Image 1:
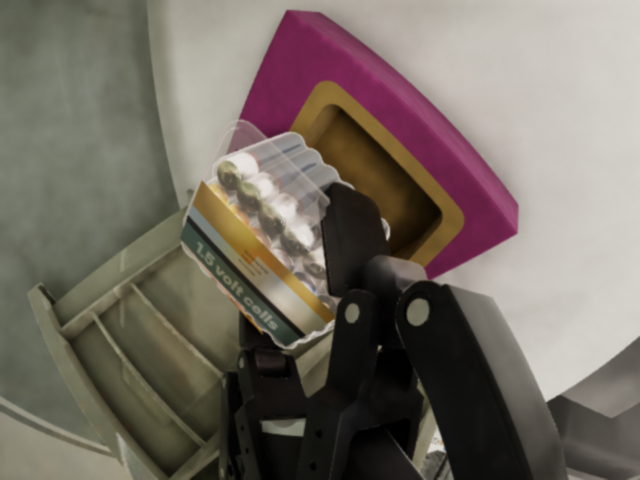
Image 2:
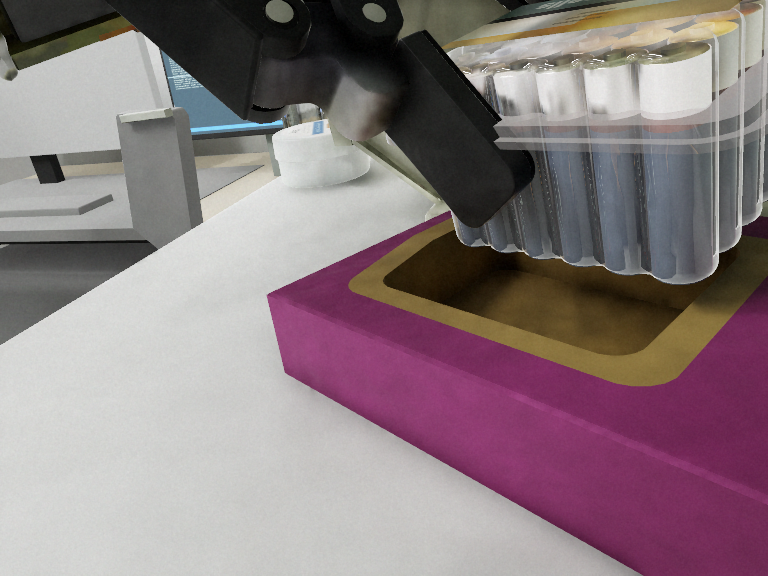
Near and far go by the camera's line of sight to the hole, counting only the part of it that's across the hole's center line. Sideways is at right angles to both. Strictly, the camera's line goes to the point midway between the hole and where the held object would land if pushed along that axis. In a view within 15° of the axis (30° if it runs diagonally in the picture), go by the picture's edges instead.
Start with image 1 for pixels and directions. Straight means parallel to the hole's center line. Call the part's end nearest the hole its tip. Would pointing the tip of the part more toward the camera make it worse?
No
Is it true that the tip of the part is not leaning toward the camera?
Yes
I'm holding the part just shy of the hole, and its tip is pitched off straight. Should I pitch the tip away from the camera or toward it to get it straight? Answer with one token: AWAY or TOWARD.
TOWARD
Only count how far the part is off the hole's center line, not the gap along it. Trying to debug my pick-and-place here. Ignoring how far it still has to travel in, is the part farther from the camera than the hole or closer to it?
Farther
